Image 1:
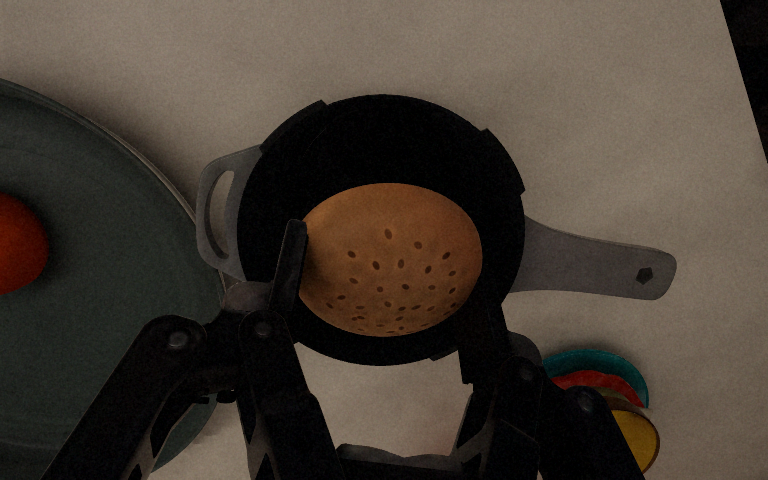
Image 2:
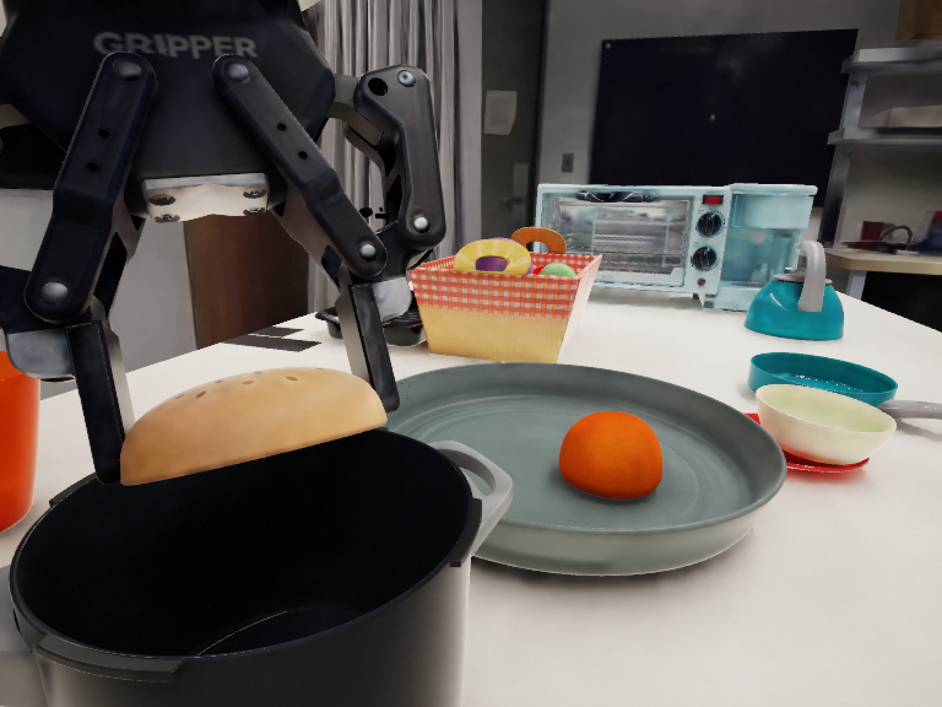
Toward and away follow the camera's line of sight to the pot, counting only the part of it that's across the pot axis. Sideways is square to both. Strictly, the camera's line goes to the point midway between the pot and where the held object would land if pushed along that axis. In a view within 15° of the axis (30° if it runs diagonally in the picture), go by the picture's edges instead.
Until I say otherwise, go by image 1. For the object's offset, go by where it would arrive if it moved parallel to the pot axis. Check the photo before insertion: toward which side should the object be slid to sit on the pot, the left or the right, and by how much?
The left, 0.8 mm
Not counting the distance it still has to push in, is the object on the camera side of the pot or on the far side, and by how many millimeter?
On the camera side, 0.9 mm.
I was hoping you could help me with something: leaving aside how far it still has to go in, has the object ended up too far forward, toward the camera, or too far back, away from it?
forward
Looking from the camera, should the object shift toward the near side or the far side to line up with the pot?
Far side
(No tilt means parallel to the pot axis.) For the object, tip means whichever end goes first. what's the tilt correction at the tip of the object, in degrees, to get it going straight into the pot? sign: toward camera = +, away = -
-23°
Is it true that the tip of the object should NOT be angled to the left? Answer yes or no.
no
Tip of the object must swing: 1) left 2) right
1
